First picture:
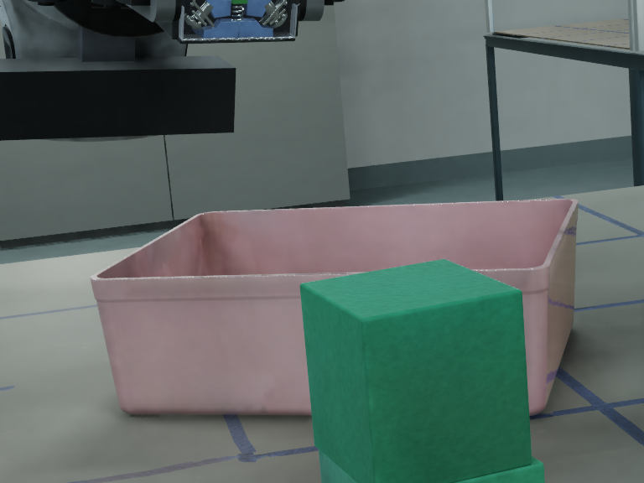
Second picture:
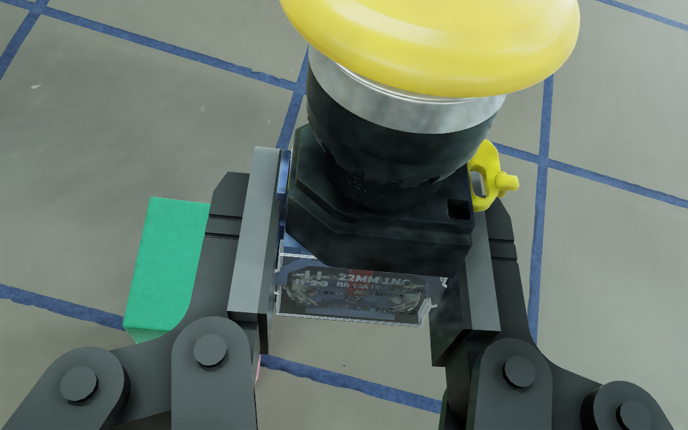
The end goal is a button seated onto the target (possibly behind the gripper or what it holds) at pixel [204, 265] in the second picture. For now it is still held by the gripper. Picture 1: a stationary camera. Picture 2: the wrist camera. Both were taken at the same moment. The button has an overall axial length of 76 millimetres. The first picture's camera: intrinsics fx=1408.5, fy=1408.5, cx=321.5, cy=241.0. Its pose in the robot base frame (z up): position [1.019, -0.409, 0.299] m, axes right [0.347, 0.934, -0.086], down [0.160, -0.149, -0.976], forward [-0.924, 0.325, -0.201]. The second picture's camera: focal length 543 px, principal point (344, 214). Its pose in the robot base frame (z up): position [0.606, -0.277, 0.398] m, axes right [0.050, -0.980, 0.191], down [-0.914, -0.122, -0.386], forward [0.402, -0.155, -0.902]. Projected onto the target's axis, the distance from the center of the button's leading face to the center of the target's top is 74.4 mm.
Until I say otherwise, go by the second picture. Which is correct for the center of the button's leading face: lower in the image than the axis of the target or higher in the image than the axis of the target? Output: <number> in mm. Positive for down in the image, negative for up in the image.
22.5
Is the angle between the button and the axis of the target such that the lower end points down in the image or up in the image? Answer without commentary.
down
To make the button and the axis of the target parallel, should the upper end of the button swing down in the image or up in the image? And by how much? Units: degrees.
down, 13°
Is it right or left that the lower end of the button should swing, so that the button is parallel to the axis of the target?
left
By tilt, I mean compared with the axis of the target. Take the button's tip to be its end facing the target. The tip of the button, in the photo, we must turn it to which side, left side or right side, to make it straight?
left
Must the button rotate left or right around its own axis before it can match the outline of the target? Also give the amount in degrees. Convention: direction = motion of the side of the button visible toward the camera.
right, 1°
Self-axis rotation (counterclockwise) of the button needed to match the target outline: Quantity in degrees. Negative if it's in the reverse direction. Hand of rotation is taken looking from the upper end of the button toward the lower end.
1
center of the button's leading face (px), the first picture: (225, 30)
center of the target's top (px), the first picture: (406, 286)
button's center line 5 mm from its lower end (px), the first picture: (226, 12)
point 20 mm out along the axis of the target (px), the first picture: (401, 216)
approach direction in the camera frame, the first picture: [0.09, 0.98, 0.20]
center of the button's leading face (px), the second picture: (350, 270)
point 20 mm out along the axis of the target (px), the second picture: (201, 246)
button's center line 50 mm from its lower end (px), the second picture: (392, 109)
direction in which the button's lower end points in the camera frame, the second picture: [-0.12, 0.59, 0.80]
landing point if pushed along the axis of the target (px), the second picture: (308, 332)
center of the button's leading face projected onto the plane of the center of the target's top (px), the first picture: (251, 294)
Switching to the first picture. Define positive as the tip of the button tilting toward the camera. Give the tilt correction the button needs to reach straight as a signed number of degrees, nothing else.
11
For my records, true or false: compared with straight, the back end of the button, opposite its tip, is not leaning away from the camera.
True
